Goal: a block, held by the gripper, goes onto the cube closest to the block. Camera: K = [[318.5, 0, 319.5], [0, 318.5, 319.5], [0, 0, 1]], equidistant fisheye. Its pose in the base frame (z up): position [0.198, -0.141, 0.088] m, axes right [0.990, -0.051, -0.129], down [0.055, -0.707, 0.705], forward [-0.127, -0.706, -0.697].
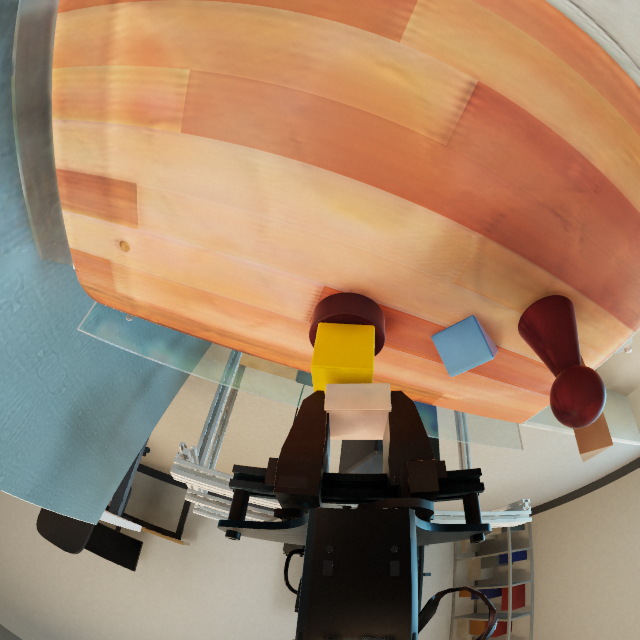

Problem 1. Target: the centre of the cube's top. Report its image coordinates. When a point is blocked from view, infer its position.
[341, 386]

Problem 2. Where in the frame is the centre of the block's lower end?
[357, 400]

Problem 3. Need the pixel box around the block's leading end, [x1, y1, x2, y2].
[325, 382, 389, 415]

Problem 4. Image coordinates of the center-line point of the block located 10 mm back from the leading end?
[357, 418]

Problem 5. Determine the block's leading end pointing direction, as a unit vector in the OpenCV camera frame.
[0.07, -0.67, 0.74]

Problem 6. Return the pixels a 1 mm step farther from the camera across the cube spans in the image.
1.1

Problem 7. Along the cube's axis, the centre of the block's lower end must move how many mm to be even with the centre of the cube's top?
4.6 mm

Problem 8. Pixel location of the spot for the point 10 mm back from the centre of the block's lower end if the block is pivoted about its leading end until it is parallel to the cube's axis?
[356, 419]

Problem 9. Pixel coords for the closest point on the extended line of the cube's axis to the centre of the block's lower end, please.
[340, 394]

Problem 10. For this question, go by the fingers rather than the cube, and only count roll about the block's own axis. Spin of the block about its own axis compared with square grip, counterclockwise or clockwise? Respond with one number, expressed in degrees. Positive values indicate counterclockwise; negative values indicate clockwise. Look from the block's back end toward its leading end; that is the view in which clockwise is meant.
2

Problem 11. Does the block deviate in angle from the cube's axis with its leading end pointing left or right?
Left

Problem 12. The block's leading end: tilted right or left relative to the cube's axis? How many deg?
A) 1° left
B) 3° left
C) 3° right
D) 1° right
B

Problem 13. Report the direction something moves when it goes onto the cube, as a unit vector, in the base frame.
[0.00, 0.00, -1.00]

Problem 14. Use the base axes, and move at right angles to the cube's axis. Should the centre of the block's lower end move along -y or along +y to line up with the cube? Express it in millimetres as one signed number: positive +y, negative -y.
4.5

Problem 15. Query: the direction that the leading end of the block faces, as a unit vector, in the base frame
[-0.06, -0.05, -1.00]

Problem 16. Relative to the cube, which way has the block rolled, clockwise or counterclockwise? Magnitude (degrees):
3° counterclockwise

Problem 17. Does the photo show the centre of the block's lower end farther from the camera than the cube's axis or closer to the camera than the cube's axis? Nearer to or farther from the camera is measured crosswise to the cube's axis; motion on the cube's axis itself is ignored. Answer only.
Farther

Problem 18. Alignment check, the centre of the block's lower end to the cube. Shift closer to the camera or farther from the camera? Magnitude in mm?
4.4 mm closer
